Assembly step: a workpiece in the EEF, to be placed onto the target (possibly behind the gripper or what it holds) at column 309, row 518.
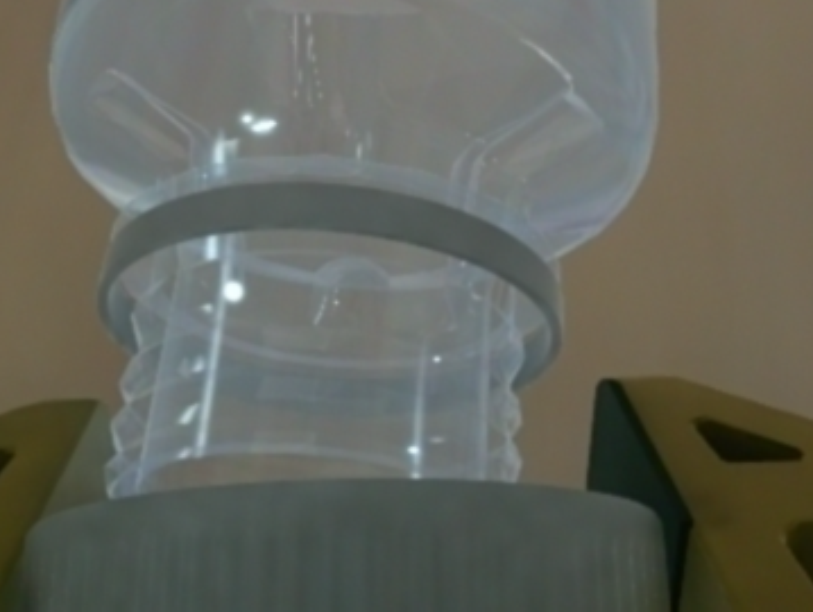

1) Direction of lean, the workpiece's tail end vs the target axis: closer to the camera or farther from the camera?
farther

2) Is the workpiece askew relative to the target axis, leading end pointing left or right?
left

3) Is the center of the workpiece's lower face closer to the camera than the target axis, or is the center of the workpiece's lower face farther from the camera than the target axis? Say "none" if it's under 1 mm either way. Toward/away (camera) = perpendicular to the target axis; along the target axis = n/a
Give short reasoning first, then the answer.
Leading end at (347, 535), target at (309, 518)
Gap along the axis ≈ 5.4 mm
Pushed straight on, it lands at (356, 438)
Its miss has a component of 83.6 px closer to the camera
Scale that way ≈ 4.98 px/mm
Offset = 83.6 / 4.98 = 16.8 mm
Final answer: closer

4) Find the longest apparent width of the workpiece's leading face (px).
633 px

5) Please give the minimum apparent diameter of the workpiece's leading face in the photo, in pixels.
97 px

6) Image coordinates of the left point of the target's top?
(97, 499)

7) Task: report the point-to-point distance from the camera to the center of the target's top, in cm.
9.9 cm

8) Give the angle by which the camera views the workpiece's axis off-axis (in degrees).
82°

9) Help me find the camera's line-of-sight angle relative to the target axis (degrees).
74°

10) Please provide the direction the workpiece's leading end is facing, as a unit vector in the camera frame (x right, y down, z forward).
[-0.03, -0.86, 0.52]
